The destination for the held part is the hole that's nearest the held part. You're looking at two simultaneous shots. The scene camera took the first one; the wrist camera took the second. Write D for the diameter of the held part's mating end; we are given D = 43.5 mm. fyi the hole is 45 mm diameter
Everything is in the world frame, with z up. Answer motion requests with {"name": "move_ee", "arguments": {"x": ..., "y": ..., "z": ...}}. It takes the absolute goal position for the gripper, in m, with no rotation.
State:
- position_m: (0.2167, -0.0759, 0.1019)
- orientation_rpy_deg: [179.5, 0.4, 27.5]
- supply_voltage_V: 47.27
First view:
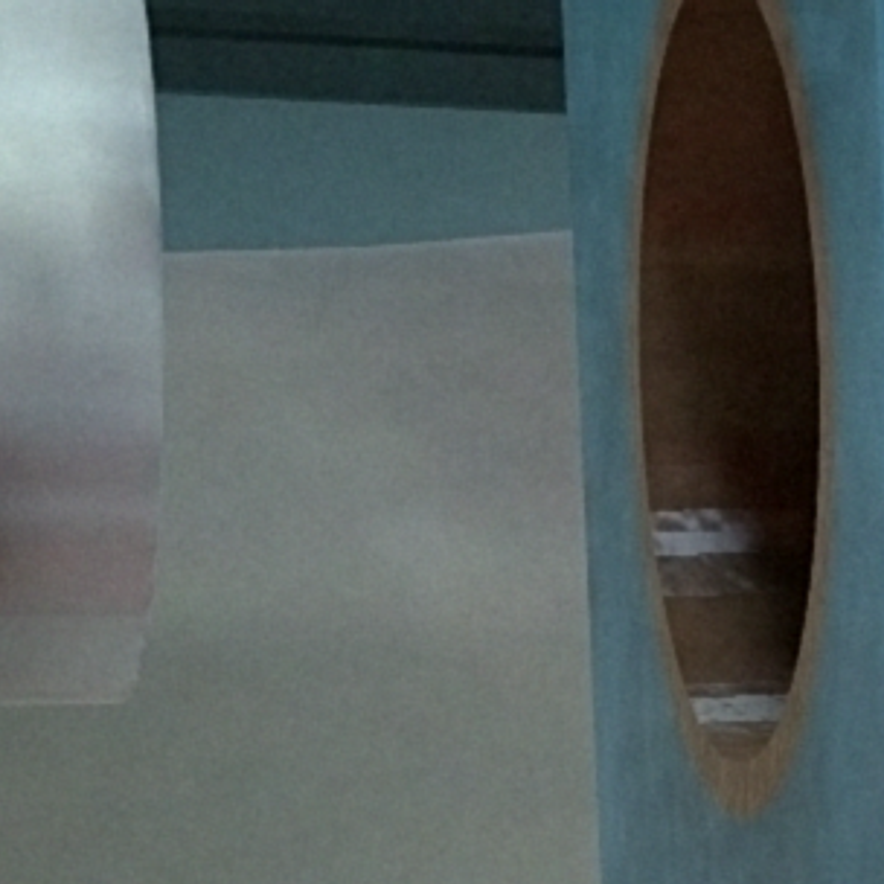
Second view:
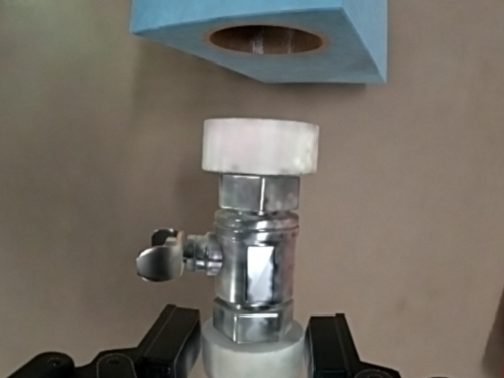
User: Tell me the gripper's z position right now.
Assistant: 0.1019
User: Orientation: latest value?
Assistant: [179.5, 0.4, 27.5]
